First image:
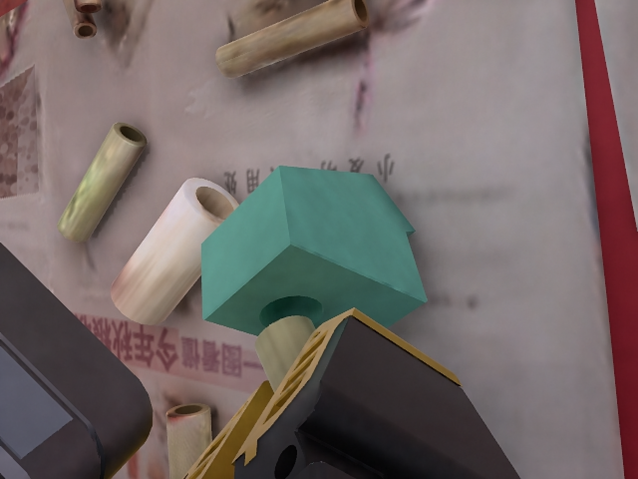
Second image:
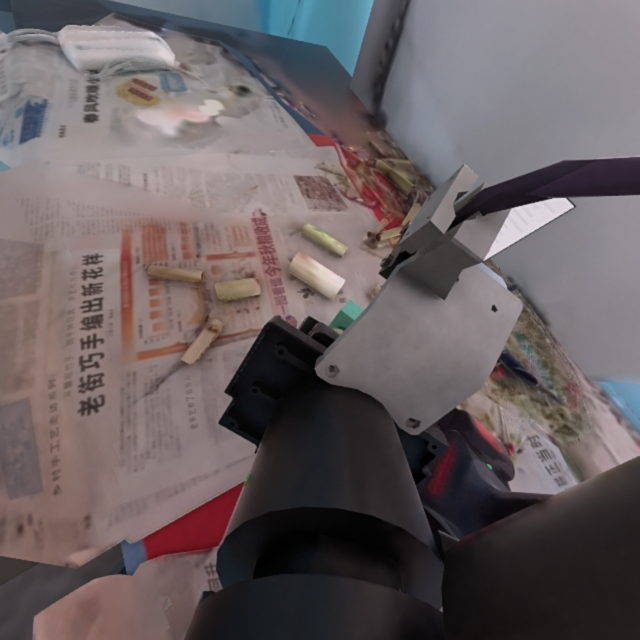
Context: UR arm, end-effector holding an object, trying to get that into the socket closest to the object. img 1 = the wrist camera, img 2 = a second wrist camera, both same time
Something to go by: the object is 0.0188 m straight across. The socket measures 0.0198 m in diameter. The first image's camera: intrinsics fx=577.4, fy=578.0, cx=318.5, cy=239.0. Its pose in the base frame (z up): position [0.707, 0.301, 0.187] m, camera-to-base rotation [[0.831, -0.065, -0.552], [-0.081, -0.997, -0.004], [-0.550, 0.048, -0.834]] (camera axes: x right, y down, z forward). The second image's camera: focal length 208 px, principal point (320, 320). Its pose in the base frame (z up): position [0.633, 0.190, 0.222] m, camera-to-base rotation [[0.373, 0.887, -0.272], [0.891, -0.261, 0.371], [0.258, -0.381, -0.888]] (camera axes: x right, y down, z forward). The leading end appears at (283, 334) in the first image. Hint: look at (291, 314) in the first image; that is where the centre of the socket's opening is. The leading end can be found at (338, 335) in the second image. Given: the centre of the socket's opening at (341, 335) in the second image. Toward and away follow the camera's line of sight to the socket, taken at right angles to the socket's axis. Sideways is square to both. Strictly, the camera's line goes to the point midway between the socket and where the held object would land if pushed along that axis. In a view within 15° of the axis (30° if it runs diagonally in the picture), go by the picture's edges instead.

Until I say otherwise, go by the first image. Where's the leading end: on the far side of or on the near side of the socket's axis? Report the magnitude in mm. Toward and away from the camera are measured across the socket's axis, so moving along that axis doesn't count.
Far side, 1 mm

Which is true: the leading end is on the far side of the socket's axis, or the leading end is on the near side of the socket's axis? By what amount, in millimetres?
Far side, 1 mm

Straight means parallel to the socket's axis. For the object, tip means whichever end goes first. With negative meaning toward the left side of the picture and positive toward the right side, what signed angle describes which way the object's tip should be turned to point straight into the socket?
+16°

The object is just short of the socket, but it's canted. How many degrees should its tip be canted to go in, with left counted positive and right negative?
-16°
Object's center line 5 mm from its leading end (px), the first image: (289, 348)
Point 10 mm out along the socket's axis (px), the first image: (295, 342)
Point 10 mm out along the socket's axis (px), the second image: (337, 340)
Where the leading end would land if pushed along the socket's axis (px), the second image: (340, 332)
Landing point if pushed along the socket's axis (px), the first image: (281, 317)
